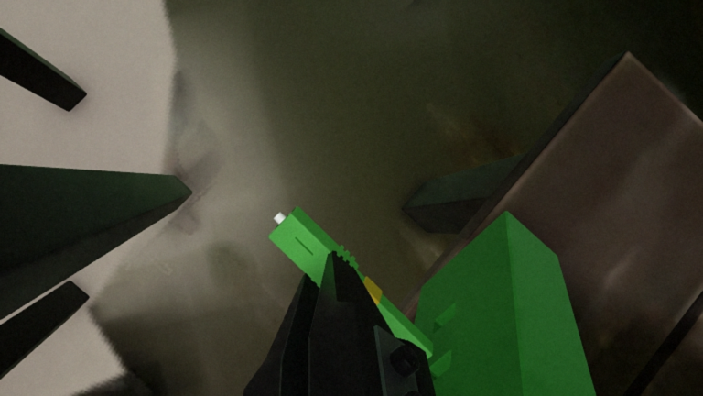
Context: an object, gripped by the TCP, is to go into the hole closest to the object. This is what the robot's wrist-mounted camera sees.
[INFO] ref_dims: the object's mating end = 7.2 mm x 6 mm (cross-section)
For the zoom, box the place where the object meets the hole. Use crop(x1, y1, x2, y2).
crop(380, 296, 480, 396)
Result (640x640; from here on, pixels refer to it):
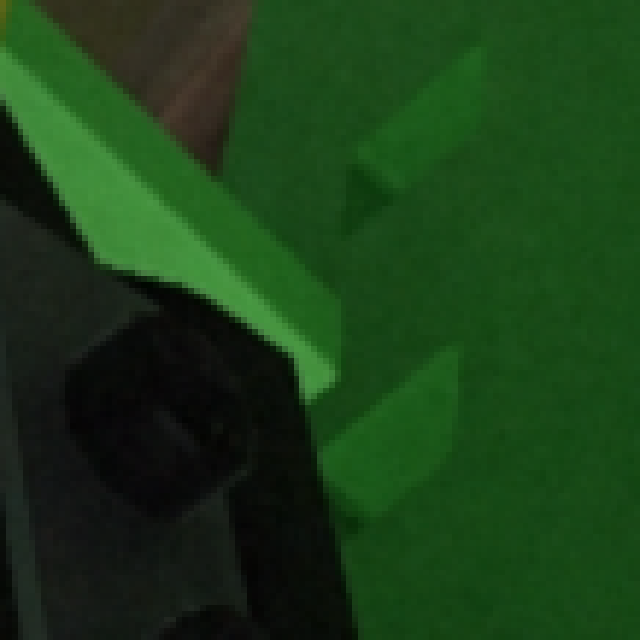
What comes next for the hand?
Tilt the object's back end 3 degrees down in the image, pivoting on its leading end. Turn it 6 degrees clockwise, as seen from its back end. Shift the object 2.1 mm closer to the camera. Then push it straight in.
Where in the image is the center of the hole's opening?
[376, 459]
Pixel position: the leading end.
[282, 393]
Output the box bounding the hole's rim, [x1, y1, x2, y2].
[287, 334, 462, 588]
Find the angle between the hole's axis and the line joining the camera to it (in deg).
69
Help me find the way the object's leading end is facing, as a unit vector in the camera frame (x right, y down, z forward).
[0.71, 0.70, 0.07]
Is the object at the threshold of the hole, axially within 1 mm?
No
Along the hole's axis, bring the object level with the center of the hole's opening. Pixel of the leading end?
[353, 455]
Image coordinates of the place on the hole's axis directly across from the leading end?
[303, 397]
